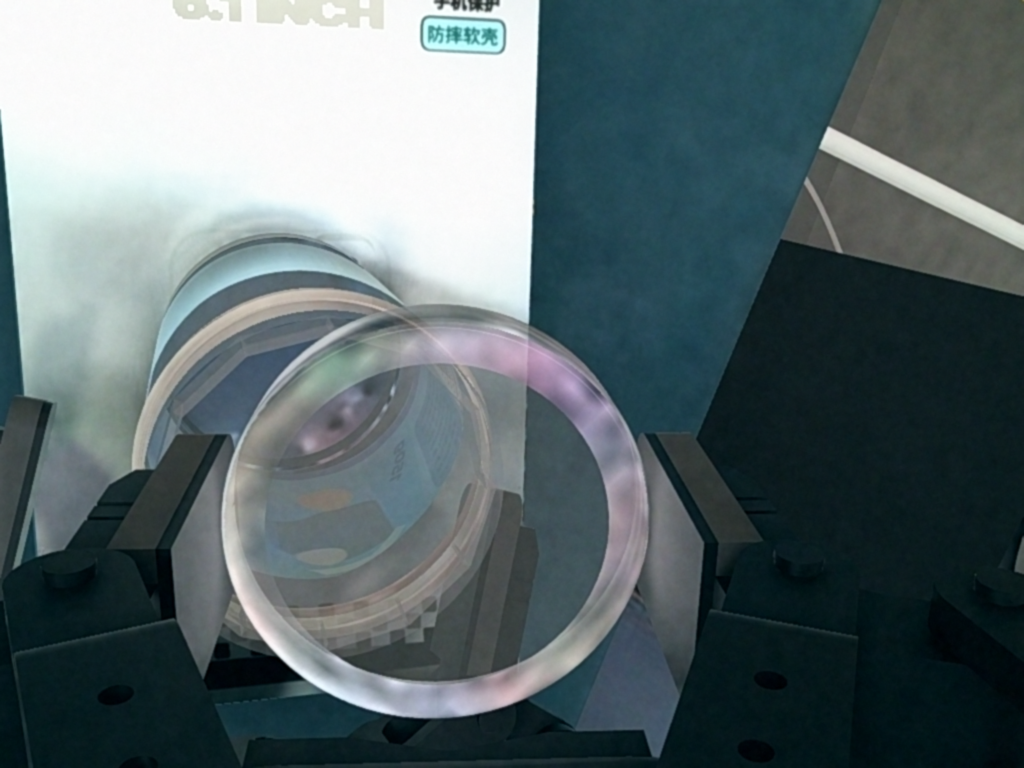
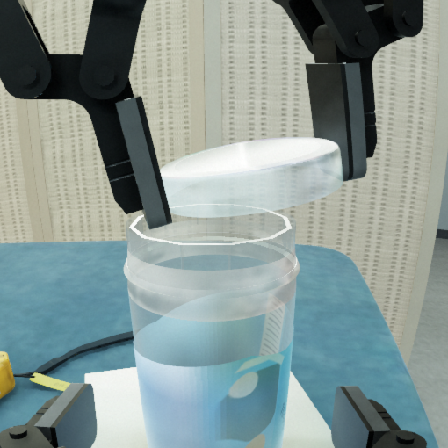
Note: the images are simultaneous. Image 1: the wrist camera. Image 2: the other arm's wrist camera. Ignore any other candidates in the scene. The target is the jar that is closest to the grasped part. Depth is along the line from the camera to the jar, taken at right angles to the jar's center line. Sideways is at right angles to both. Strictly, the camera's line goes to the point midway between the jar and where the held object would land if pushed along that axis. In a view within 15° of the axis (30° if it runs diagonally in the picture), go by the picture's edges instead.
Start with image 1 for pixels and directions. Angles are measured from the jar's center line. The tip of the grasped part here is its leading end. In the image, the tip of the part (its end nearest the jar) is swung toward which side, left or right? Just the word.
right
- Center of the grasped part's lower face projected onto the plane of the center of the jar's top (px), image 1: [424, 478]
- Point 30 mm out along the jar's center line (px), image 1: [357, 574]
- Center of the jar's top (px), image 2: [209, 220]
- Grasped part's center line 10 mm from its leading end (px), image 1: [439, 528]
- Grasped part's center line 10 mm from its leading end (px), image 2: [247, 156]
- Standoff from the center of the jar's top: 9.7 mm
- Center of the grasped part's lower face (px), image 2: [253, 187]
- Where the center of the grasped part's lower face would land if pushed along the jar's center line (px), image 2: [252, 217]
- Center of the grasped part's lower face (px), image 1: [438, 501]
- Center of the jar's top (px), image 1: [328, 490]

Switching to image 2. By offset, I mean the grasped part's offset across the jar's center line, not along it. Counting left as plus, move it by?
13.2 mm

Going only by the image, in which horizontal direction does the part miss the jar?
Rightward
